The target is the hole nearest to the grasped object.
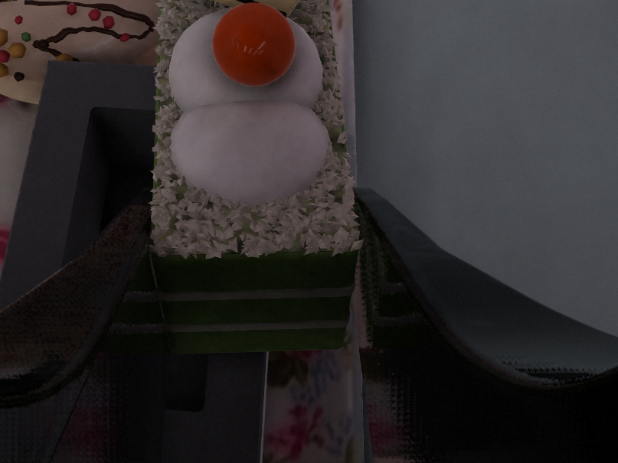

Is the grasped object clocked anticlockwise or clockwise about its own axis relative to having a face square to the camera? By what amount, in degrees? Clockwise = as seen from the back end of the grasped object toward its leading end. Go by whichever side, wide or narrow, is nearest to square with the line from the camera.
1° anticlockwise

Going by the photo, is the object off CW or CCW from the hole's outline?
It's off 6° CCW.

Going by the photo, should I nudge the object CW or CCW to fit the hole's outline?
Nudge it 6° CW.

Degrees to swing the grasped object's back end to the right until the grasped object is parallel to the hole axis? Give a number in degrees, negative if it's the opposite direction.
-1

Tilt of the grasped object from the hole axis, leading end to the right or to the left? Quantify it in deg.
1° left

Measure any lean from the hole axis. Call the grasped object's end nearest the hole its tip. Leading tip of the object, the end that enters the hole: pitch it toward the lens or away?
Away

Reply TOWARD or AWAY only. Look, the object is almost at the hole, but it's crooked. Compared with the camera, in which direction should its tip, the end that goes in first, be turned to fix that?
AWAY
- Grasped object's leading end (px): [250, 192]
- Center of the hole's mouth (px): [142, 245]
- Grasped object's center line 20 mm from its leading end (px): [249, 126]
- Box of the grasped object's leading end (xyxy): [170, 61, 343, 357]
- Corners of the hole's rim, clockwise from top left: [91, 106], [231, 113], [203, 411], [35, 401]
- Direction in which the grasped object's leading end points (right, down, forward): [0.00, 0.57, 0.82]
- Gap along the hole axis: 21 mm
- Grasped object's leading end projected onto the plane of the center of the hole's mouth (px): [251, 242]
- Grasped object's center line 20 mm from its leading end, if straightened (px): [249, 135]
